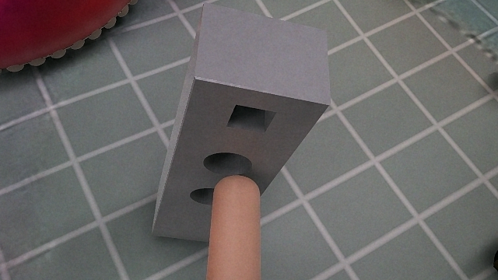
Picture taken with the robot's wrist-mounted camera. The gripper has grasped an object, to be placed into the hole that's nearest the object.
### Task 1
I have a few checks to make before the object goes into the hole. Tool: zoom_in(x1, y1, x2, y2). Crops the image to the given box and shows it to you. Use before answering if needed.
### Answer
zoom_in(130, 100, 310, 280)
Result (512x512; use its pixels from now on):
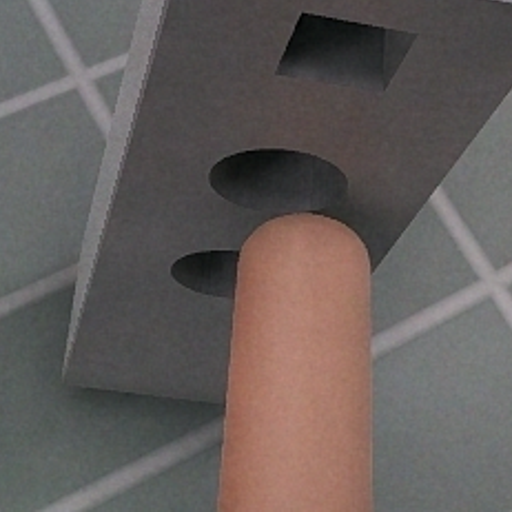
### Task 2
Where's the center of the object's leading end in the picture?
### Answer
[305, 244]
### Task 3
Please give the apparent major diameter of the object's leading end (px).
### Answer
116 px
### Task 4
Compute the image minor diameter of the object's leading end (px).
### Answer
78 px
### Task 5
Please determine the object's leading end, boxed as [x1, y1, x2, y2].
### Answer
[246, 204, 363, 282]
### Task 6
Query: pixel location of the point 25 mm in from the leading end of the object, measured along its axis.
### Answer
[298, 419]
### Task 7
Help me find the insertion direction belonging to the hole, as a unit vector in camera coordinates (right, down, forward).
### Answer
[0.04, -0.86, 0.51]
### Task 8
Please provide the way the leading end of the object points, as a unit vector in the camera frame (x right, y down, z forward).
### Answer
[0.01, -0.67, 0.74]
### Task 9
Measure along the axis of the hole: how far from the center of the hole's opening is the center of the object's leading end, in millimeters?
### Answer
4 mm
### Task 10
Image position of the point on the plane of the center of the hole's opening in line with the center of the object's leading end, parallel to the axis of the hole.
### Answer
[306, 213]
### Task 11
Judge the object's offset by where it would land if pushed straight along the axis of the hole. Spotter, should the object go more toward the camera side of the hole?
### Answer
Yes
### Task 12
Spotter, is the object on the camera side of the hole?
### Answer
No
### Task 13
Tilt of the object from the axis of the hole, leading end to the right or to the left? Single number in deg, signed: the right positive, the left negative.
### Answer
-1
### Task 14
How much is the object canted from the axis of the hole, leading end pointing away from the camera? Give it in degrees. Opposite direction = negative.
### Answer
+17
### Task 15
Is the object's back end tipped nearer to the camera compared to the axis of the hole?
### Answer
Yes
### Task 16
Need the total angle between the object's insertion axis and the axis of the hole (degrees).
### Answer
17 deg
